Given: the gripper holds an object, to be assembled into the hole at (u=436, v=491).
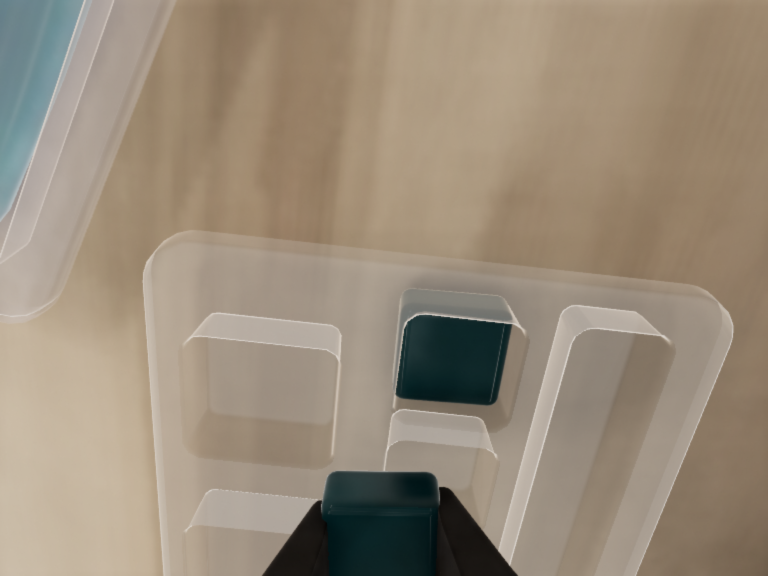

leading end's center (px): (382, 508)
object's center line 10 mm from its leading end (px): (380, 552)
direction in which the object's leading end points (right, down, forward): [0.03, -0.40, 0.92]
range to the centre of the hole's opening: 12.3 cm
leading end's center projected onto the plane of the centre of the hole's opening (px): (383, 481)
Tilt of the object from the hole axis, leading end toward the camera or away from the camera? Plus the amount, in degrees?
away, 1°
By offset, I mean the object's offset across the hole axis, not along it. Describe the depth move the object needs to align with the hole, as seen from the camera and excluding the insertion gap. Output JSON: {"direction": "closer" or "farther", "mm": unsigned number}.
{"direction": "farther", "mm": 3}
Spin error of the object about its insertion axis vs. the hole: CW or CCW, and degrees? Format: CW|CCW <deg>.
CCW 7
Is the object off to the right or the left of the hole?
It's off to the left.
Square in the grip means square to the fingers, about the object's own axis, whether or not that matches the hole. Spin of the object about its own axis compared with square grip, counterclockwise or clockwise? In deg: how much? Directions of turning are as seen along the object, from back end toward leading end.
counterclockwise, 1°
